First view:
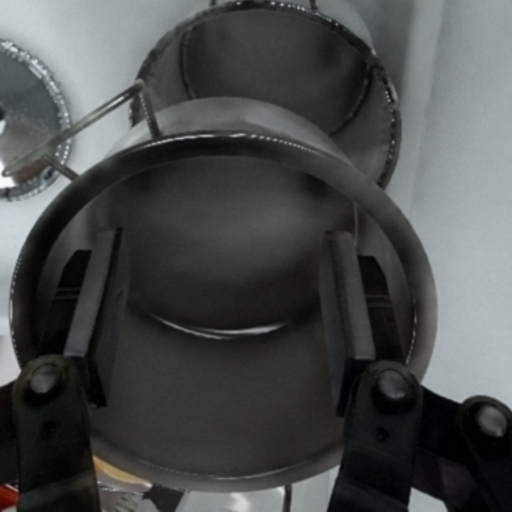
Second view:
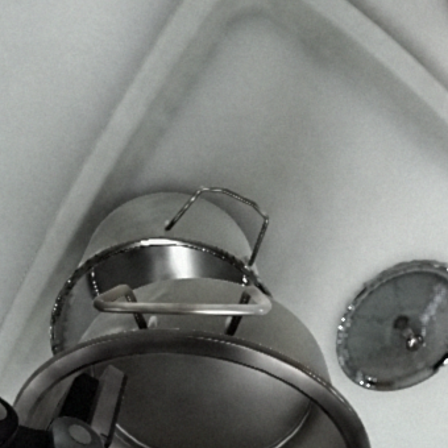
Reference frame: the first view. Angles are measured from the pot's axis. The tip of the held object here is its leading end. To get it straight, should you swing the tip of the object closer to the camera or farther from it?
closer
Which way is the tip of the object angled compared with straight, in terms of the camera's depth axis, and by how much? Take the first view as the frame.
Away from the camera, 4.6°
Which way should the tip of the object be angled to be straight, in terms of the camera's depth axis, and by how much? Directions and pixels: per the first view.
Toward the camera, 4.6°
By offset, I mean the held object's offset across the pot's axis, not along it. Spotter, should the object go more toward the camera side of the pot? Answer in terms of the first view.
Yes
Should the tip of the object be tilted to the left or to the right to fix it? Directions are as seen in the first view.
The tip should be tilted to the right.
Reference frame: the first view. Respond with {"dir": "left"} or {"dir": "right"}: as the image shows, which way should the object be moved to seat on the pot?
{"dir": "right"}
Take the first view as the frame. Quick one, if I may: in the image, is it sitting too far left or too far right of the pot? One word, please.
left
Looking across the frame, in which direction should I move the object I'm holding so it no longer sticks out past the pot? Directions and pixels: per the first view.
To the right.
